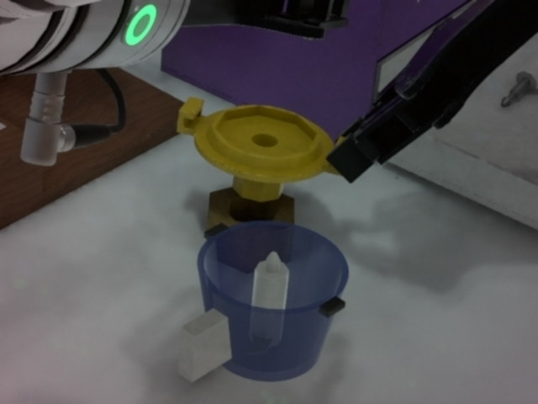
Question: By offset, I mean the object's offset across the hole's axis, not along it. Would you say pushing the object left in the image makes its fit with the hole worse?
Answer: No
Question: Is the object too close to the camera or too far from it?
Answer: Too far
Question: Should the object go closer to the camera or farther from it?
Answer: Closer
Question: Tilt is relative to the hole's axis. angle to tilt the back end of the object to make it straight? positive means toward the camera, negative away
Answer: +4°
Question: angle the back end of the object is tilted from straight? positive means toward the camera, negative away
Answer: -4°
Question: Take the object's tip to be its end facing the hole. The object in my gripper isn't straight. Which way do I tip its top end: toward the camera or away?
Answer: Toward the camera.
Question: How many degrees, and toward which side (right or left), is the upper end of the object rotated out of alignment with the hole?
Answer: 3° to the right
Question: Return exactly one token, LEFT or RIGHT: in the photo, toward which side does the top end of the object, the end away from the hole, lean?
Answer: RIGHT
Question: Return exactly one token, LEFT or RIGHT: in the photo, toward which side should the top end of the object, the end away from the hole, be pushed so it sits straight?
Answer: LEFT
